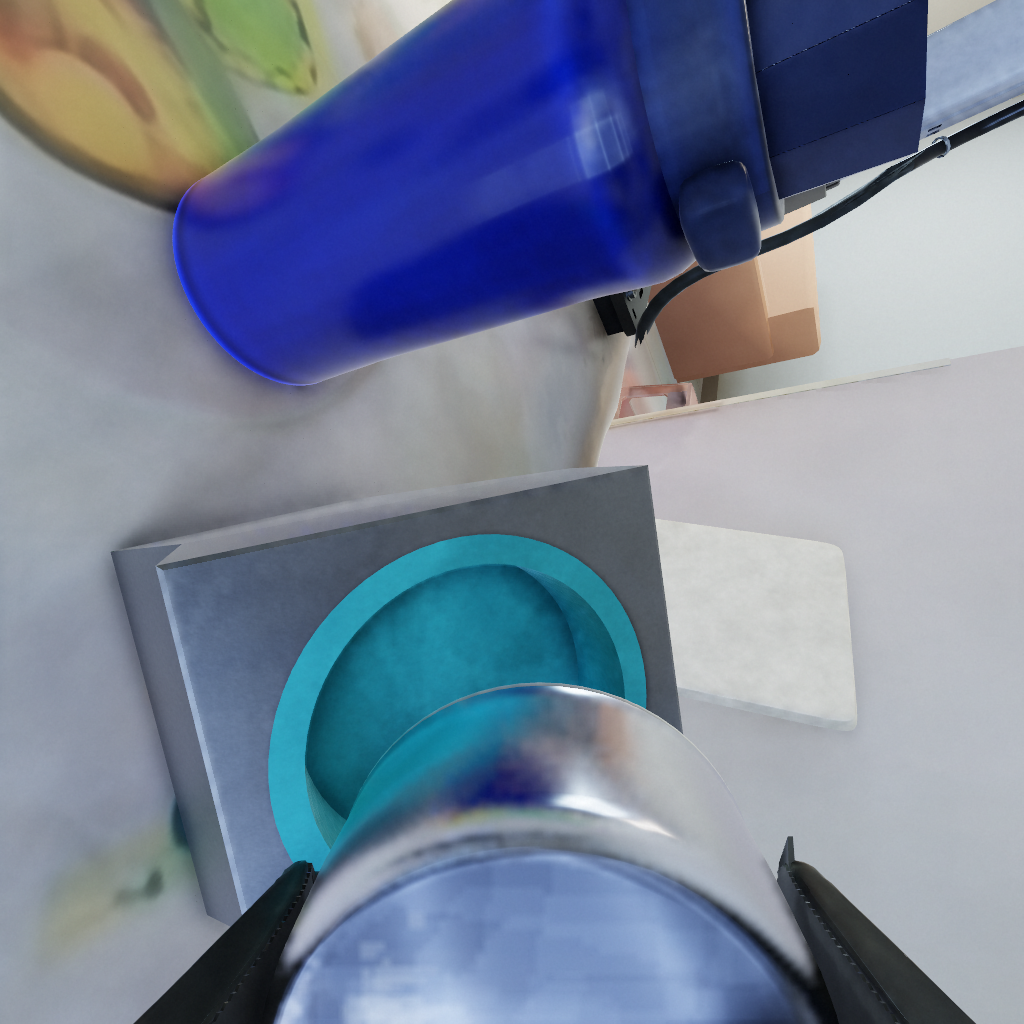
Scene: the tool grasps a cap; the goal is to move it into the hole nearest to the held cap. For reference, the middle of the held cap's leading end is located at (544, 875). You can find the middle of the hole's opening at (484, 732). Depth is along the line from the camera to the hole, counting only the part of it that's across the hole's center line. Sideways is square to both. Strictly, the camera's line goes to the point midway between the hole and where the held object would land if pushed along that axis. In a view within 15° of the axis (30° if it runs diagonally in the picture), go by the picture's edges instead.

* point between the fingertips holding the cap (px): (545, 890)
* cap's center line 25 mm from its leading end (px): (544, 1014)
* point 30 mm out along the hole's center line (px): (550, 804)
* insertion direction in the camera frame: [-0.41, -0.05, 0.91]
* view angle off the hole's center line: 32 degrees
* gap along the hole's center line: 27.3 mm
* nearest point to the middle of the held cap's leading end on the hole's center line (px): (543, 796)
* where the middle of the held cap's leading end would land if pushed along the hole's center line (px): (485, 795)

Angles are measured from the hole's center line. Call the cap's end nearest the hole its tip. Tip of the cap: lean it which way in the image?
Left

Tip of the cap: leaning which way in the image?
Right

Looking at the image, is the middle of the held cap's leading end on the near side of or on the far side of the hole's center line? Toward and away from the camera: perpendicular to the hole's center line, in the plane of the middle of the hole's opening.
far side

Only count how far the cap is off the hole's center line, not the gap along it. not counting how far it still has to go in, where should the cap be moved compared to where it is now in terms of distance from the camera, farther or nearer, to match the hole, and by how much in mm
nearer, 11.7 mm
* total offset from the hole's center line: 14.2 mm
